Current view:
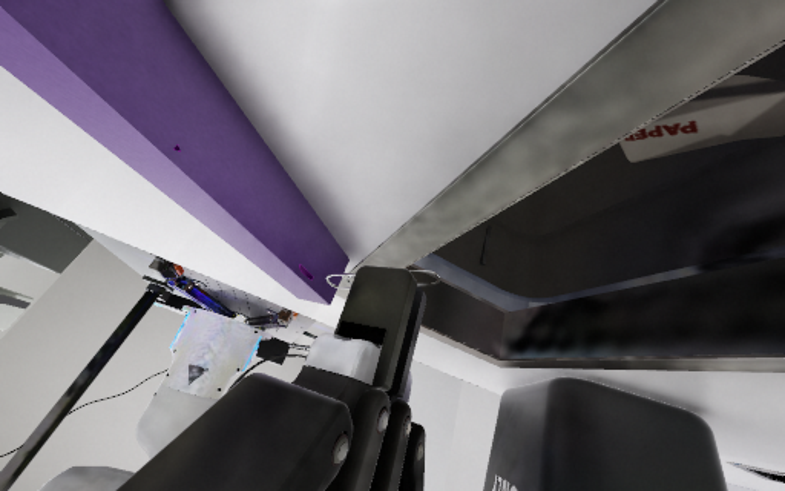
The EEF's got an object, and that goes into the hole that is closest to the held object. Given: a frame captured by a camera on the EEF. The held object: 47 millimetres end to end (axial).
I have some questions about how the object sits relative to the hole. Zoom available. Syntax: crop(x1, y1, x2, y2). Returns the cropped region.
crop(250, 200, 410, 360)
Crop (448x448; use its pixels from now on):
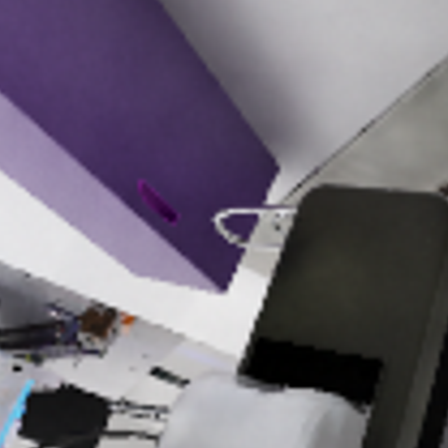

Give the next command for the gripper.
Swing the object's back end 10° toward the bottom of the picture, pivoting on its leading end. Move the object 2 mm toward the top of the picture. Then push it straight in.

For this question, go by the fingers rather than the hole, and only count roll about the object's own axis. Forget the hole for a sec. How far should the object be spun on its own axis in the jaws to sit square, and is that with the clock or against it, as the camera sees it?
10 degrees against the clock

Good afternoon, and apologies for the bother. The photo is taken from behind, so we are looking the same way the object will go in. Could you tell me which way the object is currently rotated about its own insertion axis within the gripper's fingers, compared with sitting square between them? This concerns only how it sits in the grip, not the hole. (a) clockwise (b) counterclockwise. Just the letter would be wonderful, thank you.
a

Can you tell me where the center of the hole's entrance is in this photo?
[158, 204]

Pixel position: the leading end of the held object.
[217, 229]

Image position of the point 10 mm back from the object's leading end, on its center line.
[278, 228]

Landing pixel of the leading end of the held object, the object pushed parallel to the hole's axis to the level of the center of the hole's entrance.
[155, 217]

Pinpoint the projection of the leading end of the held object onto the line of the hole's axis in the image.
[220, 215]
